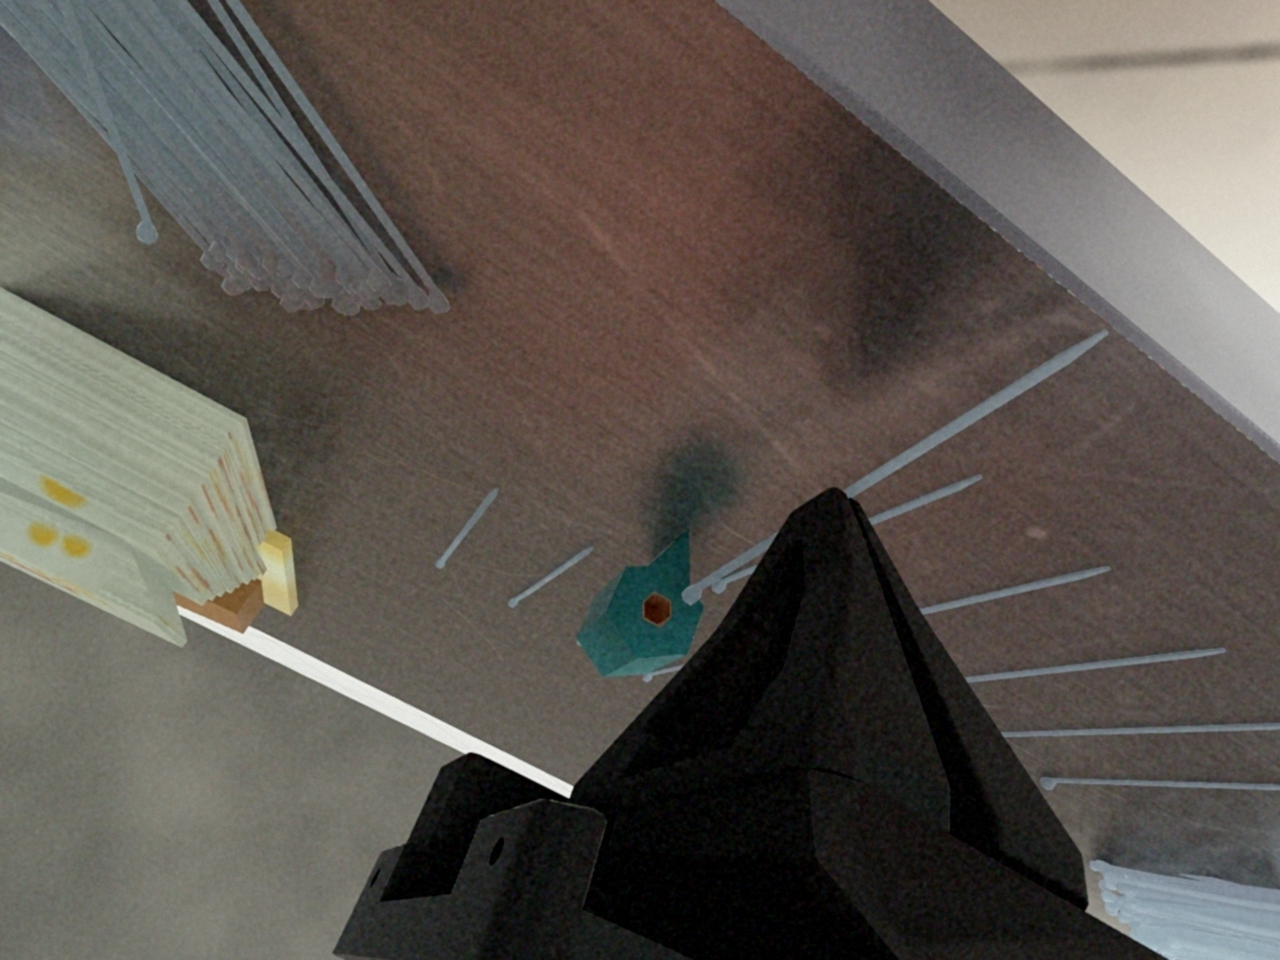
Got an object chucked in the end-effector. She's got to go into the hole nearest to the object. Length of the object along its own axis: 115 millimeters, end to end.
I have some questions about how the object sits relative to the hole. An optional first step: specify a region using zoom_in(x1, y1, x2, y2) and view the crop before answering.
zoom_in(630, 550, 780, 700)
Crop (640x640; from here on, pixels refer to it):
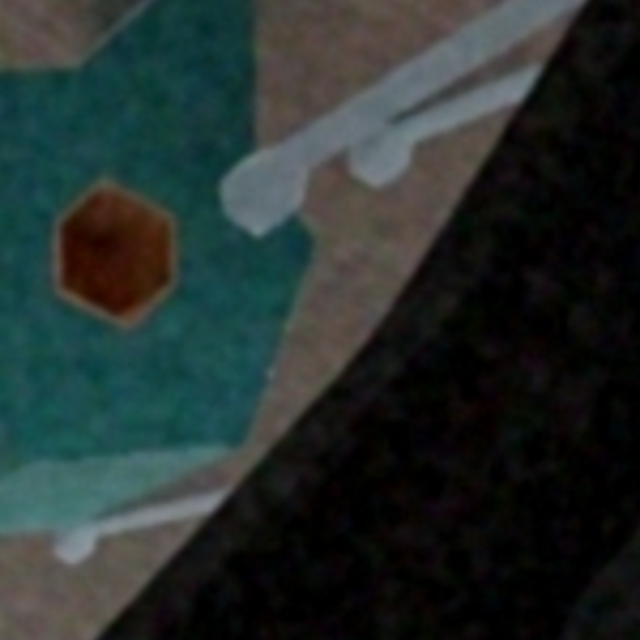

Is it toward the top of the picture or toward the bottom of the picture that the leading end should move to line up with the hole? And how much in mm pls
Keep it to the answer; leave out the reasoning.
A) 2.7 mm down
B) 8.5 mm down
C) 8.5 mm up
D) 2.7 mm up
D
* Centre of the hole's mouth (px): [115, 253]
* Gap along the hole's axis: 23.7 mm
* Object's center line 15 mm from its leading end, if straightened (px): [332, 144]

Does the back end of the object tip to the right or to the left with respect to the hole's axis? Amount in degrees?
Right, 13.2°

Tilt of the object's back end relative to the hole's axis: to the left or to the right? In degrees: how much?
Right, 13.2°
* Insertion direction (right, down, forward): [-0.32, 0.40, 0.86]
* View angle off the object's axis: 42.2°
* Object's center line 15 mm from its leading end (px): [379, 119]
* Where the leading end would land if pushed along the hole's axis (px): [111, 290]
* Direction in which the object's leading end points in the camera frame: [-0.52, 0.48, 0.71]

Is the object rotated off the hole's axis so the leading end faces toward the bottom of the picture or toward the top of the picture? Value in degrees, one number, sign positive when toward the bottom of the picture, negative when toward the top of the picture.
7.8
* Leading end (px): [237, 207]
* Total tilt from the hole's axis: 15.4°
